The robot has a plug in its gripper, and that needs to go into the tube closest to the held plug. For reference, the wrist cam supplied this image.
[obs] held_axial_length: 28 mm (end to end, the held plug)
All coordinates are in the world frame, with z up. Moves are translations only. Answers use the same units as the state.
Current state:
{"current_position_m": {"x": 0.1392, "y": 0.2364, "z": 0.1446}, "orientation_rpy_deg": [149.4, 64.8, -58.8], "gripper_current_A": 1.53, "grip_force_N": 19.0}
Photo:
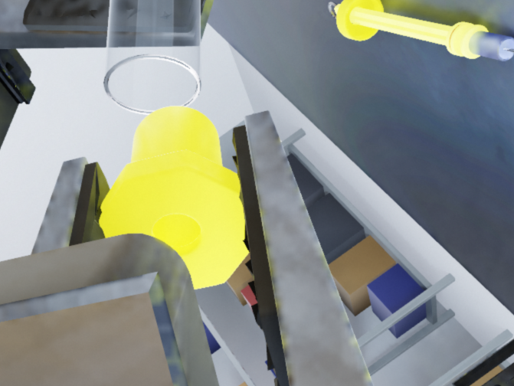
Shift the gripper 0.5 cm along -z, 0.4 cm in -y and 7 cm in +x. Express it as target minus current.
{"x": 0.0700, "y": -0.0040, "z": -0.0050}
